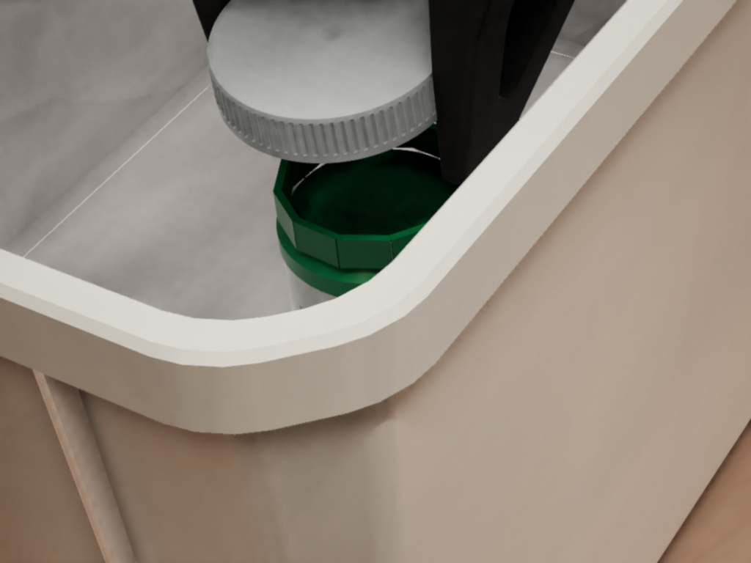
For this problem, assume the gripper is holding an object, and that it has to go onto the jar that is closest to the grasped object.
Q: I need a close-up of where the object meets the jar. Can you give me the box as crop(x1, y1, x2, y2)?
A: crop(160, 0, 550, 390)
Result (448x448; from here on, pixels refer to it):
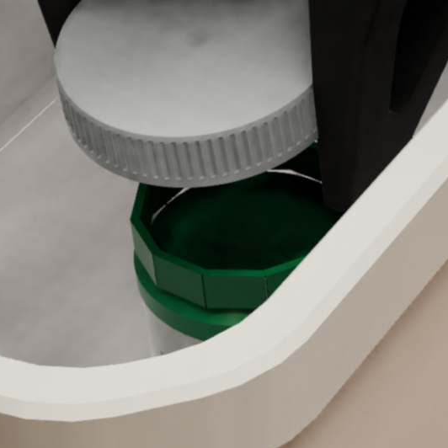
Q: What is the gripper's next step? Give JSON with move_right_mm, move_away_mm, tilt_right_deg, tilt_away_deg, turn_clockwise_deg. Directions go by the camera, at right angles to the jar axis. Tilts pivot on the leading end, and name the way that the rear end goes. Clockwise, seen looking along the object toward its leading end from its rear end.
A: {"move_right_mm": 4.2, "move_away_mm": -0.3, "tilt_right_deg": 3, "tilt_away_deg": 6, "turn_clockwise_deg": 0}
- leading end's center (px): (205, 85)
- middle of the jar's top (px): (247, 201)
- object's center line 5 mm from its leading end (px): (200, 59)
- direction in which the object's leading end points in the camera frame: [0.13, 0.67, 0.73]
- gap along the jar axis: 21.4 mm
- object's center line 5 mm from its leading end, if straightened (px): (202, 56)
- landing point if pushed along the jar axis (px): (219, 203)
